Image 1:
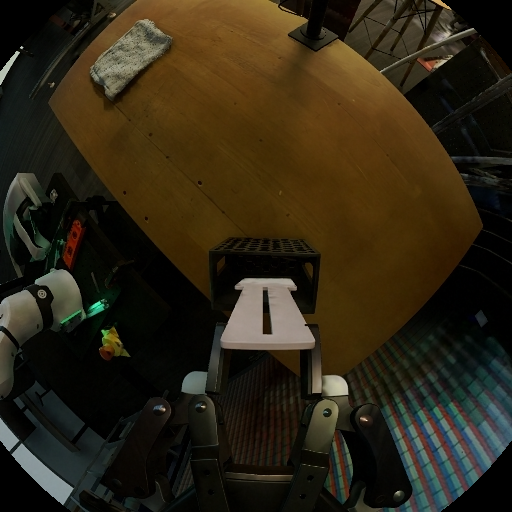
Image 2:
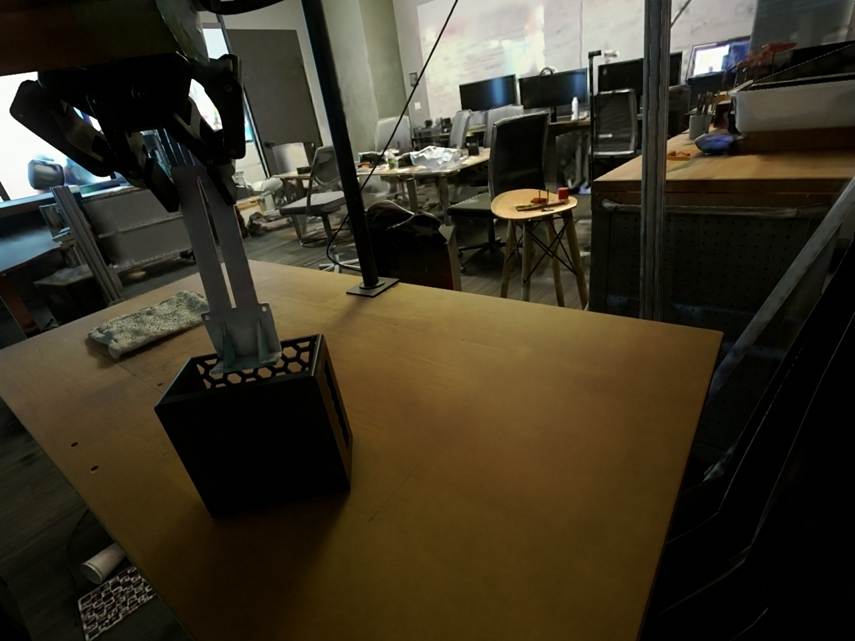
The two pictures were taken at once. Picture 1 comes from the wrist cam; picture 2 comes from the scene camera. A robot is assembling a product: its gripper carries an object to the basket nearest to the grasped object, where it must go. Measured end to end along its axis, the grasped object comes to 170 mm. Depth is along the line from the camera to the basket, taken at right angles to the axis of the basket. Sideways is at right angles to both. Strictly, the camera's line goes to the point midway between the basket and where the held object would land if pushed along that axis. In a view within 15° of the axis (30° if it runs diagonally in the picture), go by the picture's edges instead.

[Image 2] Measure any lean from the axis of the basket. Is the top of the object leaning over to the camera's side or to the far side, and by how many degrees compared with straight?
To the far side, 8 degrees.

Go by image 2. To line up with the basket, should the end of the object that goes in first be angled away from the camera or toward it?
away

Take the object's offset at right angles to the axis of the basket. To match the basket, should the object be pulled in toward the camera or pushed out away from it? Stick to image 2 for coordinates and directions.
Pushed out

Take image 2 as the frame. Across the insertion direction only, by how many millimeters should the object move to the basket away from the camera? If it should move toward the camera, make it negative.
+11 mm

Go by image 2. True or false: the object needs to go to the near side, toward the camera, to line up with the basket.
False

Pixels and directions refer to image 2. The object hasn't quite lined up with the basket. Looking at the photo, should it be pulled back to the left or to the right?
It should be pulled back to the left.

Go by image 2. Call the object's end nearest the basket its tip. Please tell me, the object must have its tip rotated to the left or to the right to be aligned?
To the right.

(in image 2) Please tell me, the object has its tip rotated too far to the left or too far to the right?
Too far to the left.

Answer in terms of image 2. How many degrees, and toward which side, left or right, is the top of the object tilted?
6 degrees, right
